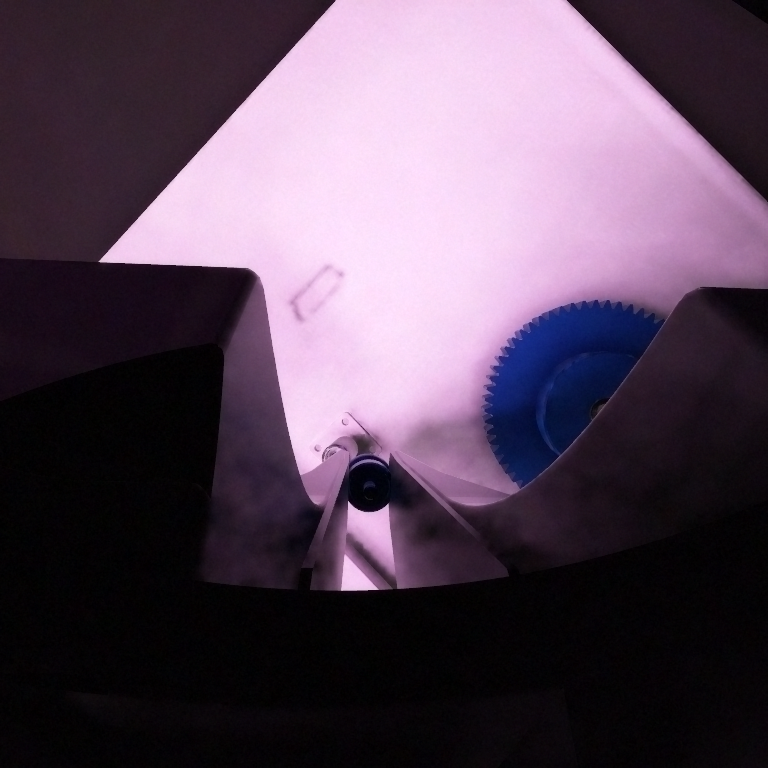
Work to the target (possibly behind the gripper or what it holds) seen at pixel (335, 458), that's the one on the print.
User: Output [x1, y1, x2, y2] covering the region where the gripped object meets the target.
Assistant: [260, 360, 430, 530]
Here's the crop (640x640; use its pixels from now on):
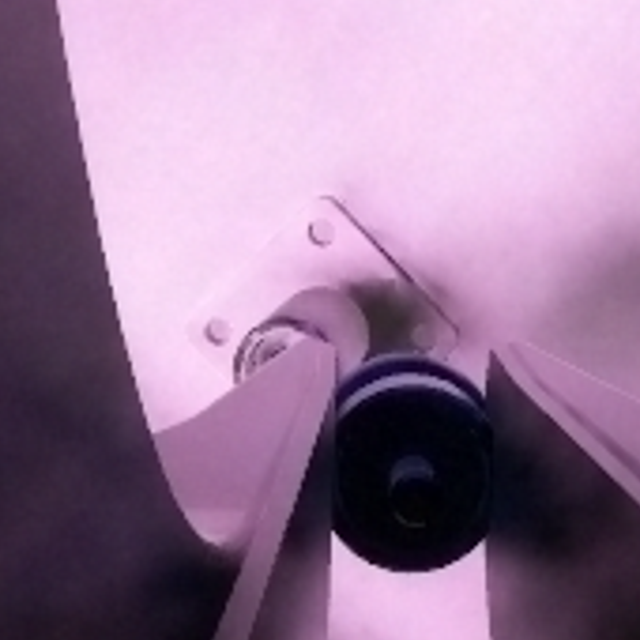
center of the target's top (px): (284, 372)
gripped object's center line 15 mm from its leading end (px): (412, 481)
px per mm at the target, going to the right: 12.8
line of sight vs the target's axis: 16 degrees
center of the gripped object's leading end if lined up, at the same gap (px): (273, 384)
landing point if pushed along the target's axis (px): (411, 430)
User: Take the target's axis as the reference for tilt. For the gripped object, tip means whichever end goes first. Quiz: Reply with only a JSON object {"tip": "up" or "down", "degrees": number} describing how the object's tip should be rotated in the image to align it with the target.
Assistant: {"tip": "up", "degrees": 5}
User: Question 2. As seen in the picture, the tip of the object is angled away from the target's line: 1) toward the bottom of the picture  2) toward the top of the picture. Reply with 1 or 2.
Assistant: 1
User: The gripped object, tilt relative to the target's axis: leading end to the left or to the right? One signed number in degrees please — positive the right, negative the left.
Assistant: -10
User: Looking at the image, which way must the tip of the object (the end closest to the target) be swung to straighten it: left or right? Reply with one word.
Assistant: right
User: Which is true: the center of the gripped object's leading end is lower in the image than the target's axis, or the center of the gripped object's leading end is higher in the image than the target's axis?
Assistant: lower
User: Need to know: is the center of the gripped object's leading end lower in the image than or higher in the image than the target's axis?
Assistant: lower
